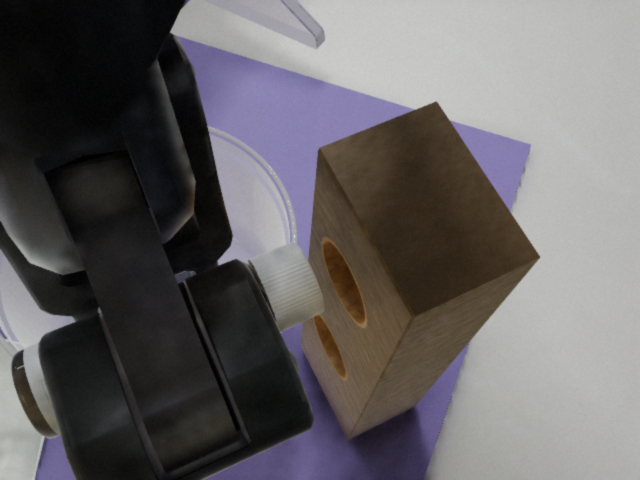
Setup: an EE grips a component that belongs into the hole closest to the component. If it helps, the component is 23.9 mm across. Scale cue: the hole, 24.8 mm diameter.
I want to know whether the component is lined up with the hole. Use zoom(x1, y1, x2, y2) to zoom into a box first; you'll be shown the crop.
zoom(200, 160, 440, 400)
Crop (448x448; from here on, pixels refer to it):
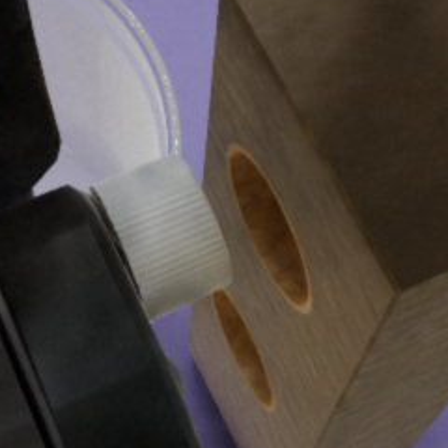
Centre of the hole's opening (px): (267, 228)
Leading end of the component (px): (204, 217)
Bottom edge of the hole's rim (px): (302, 306)
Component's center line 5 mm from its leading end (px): (173, 230)
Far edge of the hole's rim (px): (250, 235)
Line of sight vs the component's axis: 81°
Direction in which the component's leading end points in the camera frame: [0.90, -0.38, 0.19]
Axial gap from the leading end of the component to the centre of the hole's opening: 7.8 mm
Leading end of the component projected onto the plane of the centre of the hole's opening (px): (251, 196)
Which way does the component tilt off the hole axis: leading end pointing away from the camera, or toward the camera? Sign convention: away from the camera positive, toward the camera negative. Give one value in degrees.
-2
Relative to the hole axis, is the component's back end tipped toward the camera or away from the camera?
Away
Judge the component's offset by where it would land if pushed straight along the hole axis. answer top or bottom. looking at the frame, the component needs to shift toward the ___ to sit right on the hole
bottom
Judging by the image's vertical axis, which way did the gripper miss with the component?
Up
